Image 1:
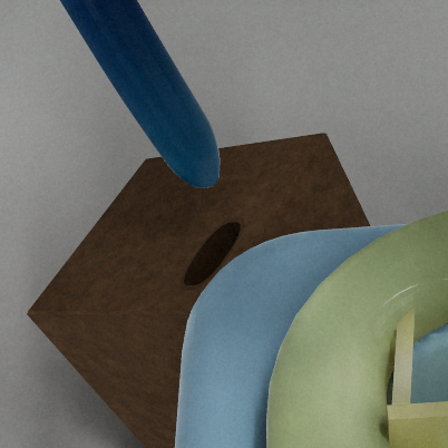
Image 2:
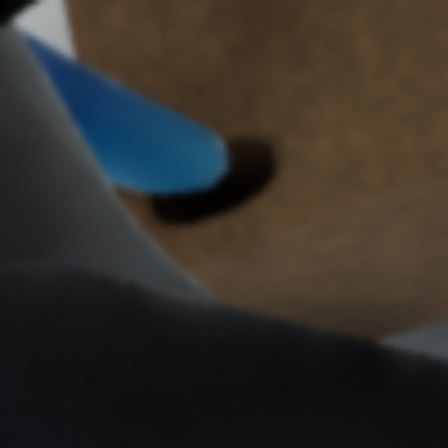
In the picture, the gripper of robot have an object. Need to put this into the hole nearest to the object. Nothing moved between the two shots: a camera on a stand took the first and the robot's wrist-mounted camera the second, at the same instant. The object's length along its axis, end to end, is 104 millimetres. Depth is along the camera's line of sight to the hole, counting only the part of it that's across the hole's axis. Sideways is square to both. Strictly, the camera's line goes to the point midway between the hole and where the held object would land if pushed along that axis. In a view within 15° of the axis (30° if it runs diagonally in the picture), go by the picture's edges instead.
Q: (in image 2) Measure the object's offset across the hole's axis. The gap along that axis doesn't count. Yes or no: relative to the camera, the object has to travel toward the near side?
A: No
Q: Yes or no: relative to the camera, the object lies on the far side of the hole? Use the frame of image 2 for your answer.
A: No
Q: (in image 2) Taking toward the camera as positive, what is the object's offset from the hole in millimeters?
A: 6.5 mm
